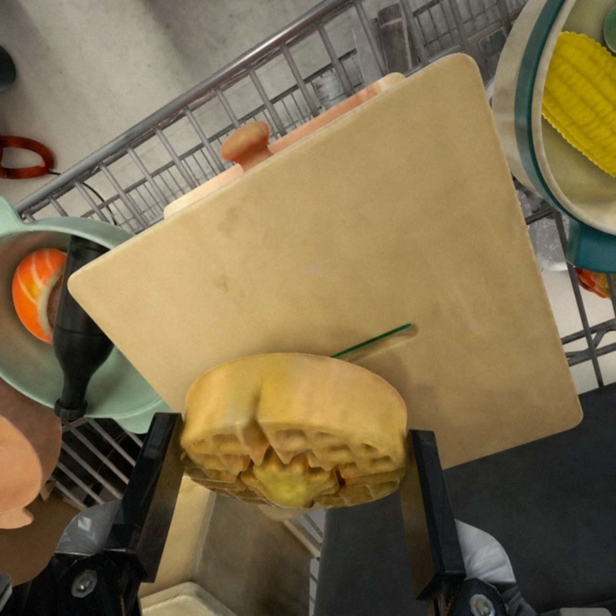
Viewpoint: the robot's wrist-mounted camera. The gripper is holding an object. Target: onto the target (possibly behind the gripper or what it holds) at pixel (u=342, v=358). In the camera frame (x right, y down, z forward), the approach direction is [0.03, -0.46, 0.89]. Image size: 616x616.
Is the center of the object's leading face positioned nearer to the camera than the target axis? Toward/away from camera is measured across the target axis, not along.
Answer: no
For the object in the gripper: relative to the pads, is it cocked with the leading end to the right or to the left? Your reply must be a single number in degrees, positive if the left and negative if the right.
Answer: -1
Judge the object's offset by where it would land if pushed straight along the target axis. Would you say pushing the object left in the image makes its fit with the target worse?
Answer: Yes
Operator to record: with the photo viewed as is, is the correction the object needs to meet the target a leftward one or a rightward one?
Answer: Rightward
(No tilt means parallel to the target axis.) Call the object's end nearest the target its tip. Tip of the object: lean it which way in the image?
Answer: Left
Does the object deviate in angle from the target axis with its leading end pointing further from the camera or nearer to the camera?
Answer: nearer
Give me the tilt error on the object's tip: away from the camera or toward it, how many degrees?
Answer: Toward the camera, 21°
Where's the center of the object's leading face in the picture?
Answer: (296, 410)
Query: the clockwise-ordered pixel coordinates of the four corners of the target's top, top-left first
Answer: (55, 281), (472, 39), (587, 424), (273, 527)
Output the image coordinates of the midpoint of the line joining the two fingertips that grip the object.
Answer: (295, 419)
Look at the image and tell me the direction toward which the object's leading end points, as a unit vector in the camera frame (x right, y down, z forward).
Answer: [0.05, -0.74, 0.66]
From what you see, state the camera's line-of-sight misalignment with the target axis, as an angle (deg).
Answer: 35°
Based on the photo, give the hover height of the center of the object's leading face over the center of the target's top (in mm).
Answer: 21 mm
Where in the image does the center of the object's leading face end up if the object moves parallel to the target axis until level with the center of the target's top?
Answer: (299, 374)
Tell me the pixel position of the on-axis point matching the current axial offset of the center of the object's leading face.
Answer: (345, 393)
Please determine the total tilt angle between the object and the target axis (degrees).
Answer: 21°
